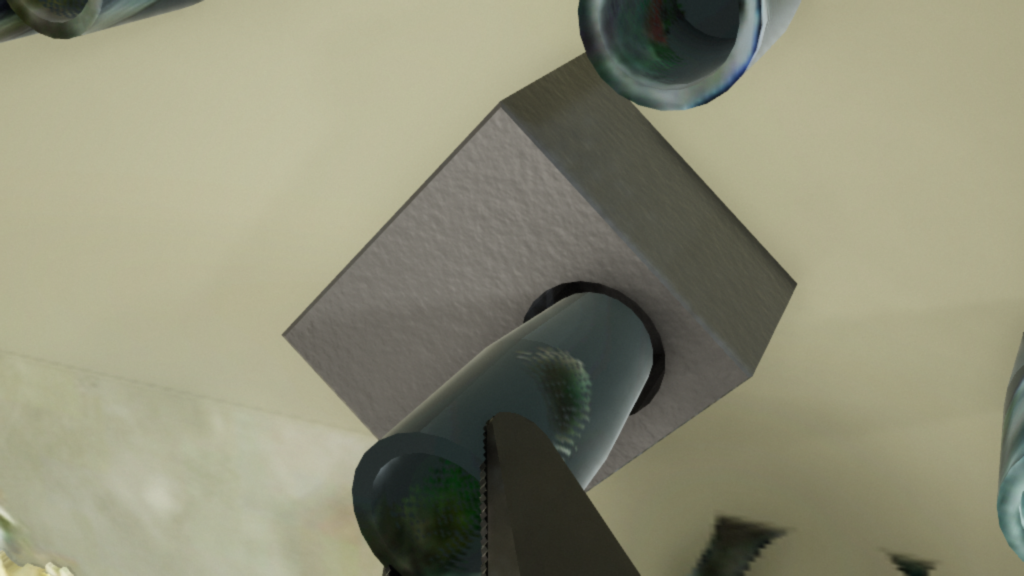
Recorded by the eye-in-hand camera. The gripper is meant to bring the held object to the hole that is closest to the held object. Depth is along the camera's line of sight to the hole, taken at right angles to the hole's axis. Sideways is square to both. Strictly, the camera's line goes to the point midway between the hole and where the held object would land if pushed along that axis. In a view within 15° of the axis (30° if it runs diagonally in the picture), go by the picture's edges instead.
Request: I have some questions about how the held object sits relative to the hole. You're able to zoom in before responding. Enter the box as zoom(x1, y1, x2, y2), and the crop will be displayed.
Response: zoom(330, 86, 820, 576)
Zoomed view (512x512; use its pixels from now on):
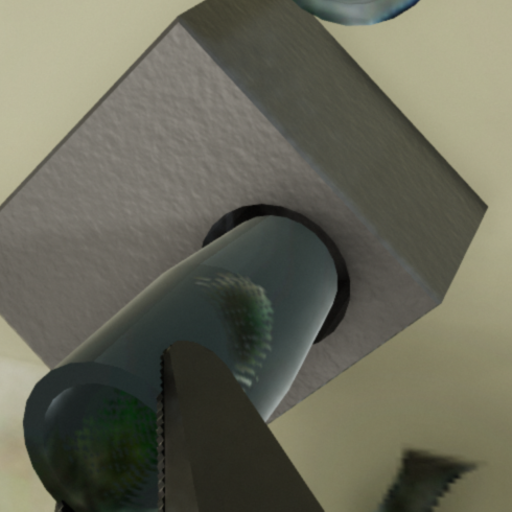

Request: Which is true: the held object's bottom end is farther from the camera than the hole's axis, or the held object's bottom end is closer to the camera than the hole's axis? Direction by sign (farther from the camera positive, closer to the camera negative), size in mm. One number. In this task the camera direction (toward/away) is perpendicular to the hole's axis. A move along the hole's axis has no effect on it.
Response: -3

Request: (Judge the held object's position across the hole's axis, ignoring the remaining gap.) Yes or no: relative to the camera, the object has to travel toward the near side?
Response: No

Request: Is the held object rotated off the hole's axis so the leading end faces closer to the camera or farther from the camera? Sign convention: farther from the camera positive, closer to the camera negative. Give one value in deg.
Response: 0.2

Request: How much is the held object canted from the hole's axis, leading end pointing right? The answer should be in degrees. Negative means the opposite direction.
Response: 2.2
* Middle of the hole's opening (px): (272, 278)
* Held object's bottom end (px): (278, 273)
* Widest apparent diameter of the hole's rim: 161 px
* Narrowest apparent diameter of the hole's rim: 134 px
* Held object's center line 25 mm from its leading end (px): (210, 348)
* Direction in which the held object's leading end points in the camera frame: [0.43, -0.35, 0.83]
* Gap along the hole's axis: 3 mm
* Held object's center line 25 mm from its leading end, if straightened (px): (215, 352)
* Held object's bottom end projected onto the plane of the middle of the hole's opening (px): (285, 264)
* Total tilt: 2.2 deg
